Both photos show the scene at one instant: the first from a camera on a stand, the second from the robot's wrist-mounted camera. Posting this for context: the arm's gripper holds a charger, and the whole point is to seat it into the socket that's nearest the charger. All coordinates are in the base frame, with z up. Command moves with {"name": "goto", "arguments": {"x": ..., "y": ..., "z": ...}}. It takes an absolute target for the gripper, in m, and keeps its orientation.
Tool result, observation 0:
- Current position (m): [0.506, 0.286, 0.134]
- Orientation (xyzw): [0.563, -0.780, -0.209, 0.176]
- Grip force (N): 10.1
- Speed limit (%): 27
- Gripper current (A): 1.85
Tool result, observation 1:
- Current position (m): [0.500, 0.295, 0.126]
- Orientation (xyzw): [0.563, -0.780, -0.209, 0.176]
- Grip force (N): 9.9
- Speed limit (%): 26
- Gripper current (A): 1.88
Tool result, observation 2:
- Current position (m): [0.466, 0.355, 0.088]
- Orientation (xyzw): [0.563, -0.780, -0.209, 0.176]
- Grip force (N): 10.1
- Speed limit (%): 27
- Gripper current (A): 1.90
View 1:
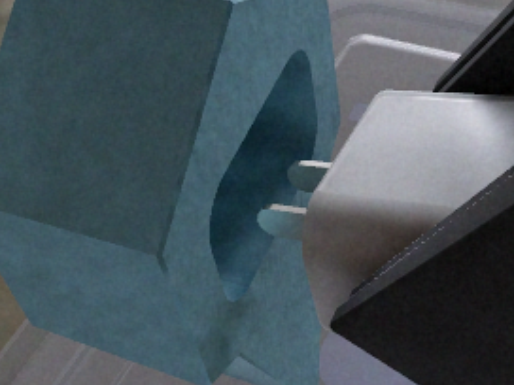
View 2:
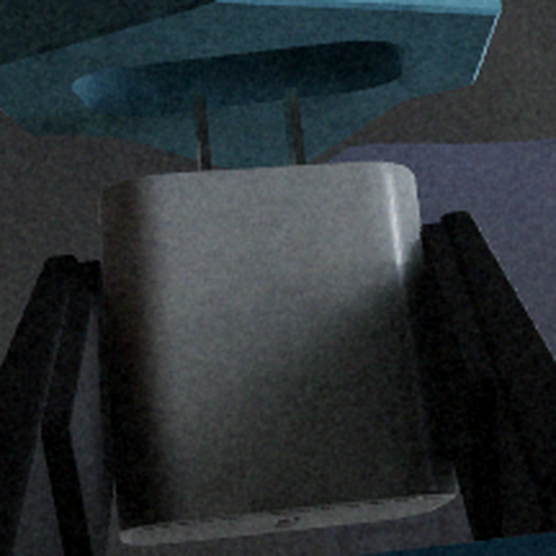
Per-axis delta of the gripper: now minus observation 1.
[-0.034, 0.060, -0.038]
